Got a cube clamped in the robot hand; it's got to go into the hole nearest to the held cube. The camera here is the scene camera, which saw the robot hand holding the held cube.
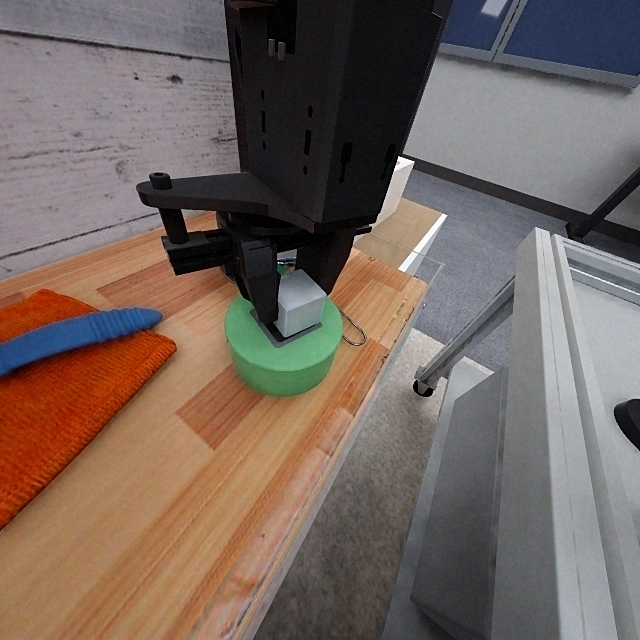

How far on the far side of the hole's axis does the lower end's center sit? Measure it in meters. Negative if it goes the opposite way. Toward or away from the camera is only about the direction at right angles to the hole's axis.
+0.0010
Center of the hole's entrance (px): (286, 318)
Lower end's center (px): (291, 316)
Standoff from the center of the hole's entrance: 0.0010 m
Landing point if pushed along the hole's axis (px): (291, 317)
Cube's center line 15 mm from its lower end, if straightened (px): (293, 298)
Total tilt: 1°
